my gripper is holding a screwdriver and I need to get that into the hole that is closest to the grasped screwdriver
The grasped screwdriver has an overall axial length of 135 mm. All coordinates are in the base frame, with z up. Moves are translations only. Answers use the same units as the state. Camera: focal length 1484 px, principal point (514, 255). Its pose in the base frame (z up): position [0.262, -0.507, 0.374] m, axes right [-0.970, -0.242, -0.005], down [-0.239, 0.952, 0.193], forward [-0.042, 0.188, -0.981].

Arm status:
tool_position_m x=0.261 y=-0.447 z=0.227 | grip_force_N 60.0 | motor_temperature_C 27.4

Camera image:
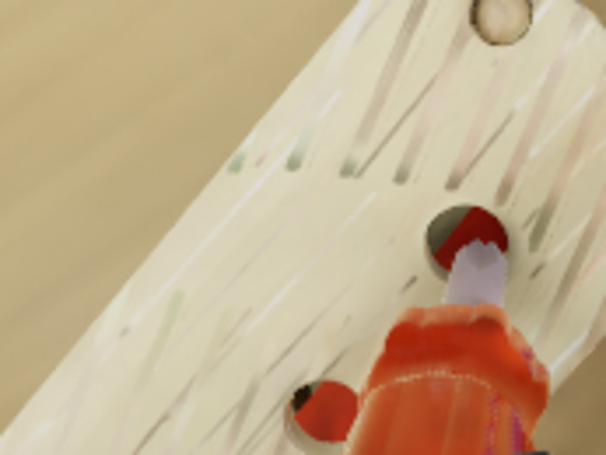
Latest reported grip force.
60.0 N
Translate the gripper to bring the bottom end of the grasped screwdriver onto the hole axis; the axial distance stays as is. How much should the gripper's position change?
x=0.003 y=0.000 z=0.000
